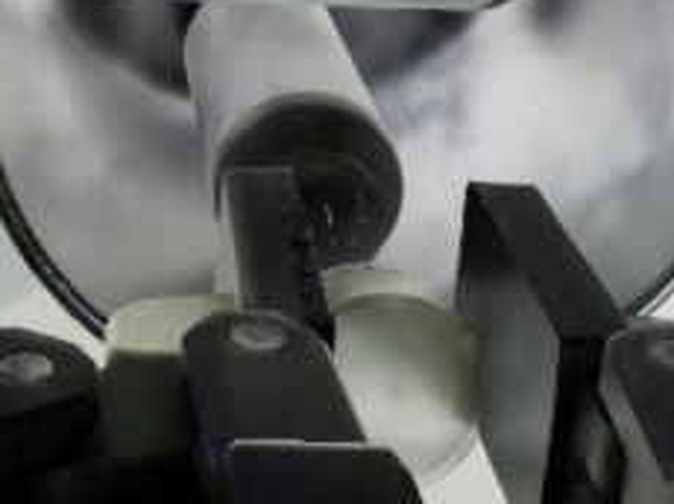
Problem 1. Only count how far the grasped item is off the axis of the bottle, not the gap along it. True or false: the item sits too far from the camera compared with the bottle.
True

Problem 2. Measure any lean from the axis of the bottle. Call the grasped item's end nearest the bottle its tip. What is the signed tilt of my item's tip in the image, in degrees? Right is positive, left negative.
-4°

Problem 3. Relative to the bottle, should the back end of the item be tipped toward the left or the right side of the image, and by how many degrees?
Toward the left side, 4 degrees

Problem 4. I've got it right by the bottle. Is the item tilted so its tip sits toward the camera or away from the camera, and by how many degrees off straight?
Tip away from the camera, 14°
